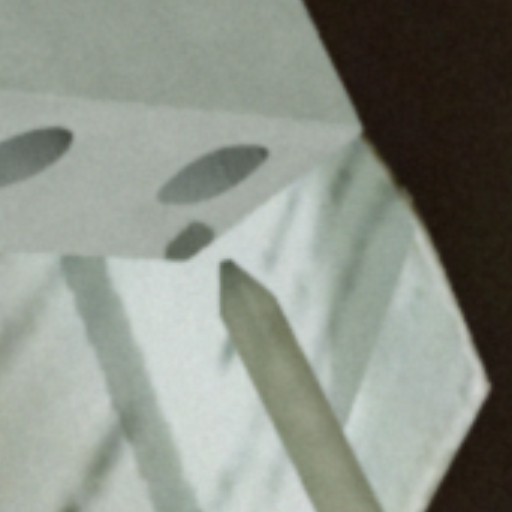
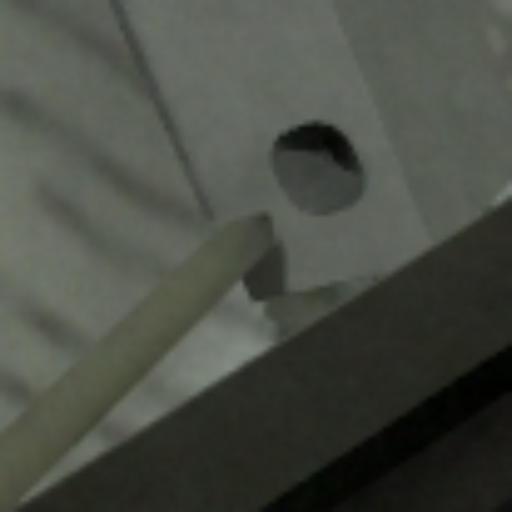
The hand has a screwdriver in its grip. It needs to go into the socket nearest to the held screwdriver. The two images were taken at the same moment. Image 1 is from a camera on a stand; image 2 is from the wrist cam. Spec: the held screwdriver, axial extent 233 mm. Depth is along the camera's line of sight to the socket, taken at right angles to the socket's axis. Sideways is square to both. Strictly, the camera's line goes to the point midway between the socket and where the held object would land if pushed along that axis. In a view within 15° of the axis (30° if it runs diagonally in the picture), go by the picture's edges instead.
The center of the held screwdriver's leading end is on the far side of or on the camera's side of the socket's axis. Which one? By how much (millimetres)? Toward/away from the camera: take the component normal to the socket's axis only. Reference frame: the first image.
Far side, 3.6 mm

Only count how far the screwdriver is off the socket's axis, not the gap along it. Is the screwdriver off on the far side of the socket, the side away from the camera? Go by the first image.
Yes

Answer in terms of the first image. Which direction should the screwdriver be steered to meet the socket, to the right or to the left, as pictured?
It should be steered to the right.

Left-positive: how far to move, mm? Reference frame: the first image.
-2.4 mm

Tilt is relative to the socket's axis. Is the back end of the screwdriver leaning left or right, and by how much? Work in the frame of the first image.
Right, 1.7°

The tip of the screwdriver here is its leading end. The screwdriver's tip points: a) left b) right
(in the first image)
a
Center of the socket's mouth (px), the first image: [212, 175]
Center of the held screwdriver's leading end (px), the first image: [224, 261]
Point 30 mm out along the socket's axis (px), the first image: [339, 448]
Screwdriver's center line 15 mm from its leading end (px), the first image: [291, 394]
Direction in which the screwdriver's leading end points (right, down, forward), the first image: [-0.40, -0.84, 0.37]
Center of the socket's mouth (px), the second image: [317, 169]
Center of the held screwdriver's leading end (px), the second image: [267, 216]
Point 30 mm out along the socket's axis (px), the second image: [197, 278]
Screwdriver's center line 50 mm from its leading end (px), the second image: [56, 422]
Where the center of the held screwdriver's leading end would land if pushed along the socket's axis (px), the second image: [294, 192]
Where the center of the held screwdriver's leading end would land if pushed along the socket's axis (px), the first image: [195, 197]
